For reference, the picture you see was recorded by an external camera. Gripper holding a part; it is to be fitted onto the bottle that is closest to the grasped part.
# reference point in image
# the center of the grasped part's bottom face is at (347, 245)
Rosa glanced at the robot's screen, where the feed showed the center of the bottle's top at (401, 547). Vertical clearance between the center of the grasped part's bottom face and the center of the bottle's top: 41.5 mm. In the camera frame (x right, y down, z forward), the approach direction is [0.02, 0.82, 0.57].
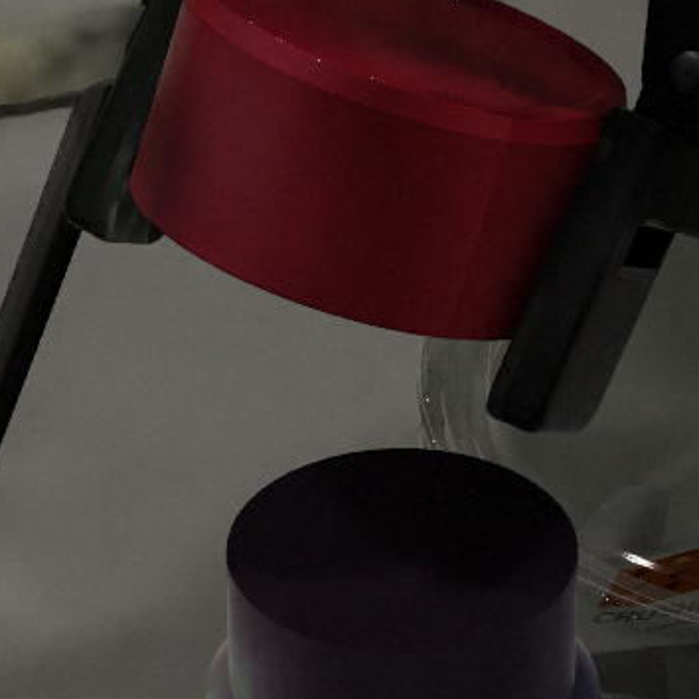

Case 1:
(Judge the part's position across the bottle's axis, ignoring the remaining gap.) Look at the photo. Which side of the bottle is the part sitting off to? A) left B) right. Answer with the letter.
A
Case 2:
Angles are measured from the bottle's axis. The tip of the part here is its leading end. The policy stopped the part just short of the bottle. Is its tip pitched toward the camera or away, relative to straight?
Its tip is pitched toward the camera.
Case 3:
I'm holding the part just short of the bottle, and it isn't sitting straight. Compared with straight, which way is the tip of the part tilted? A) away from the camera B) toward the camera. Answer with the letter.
B
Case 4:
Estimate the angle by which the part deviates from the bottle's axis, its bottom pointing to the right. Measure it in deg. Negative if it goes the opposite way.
-17
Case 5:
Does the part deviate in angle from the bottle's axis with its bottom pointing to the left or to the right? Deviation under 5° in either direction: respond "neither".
left
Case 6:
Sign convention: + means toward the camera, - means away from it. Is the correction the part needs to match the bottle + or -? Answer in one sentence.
The correction is +.
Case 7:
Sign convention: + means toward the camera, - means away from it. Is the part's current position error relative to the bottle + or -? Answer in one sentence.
The error is -.
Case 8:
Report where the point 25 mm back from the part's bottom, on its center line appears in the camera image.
(410, 46)
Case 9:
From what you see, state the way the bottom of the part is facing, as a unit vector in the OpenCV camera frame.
[-0.28, 0.89, 0.35]
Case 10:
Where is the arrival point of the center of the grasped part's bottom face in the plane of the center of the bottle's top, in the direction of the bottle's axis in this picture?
(349, 538)
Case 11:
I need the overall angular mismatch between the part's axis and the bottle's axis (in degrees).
22°
